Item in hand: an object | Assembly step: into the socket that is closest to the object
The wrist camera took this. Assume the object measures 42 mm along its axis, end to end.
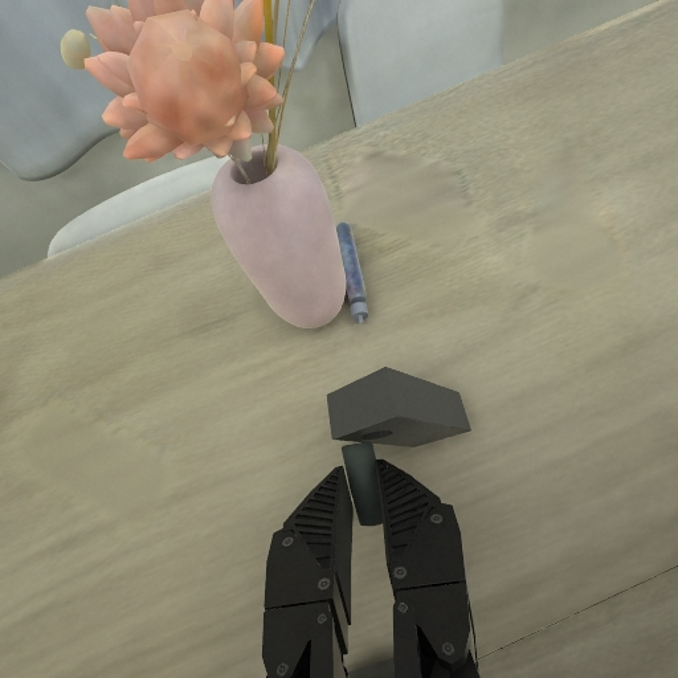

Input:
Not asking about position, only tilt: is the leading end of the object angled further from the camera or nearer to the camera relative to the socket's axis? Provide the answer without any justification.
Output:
Nearer
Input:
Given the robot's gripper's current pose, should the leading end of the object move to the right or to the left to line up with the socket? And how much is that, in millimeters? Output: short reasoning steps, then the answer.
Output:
Leading end at (356, 443), socket at (376, 435)
Gap along the axis ≈ 3.2 mm
Pushed straight in, it lands at (355, 437)
Its miss has a component of 20.8 px to the left
Scale that way ≈ 1.73 px/mm
Offset = 20.8 / 1.73 = 12.0 mm
Answer: 12.0 mm right
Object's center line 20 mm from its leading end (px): (363, 480)
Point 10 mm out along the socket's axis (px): (379, 453)
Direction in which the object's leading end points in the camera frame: [-0.17, -0.94, 0.30]
